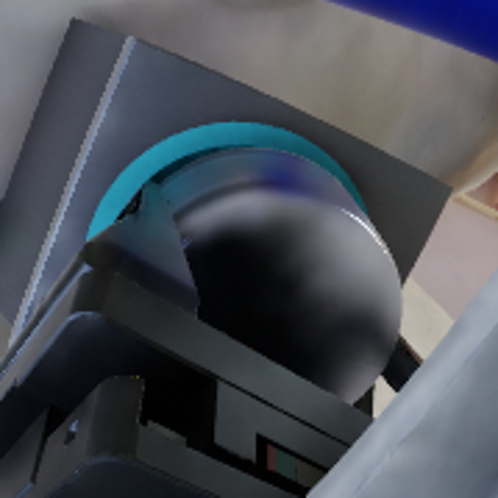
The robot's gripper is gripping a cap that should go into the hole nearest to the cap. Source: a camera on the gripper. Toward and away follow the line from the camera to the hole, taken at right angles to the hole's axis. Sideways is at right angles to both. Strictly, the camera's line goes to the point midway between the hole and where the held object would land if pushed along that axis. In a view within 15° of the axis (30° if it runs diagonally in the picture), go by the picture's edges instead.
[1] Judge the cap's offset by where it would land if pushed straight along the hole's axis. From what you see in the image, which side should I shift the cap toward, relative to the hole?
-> The left

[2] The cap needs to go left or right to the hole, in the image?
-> Left

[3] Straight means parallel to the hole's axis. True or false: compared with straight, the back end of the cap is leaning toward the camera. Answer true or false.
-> false

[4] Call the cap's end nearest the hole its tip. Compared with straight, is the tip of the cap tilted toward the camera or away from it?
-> The tip is tilted 4° toward the camera.

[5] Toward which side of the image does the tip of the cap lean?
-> Right

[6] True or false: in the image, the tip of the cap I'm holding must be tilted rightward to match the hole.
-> False

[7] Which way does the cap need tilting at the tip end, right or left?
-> Left
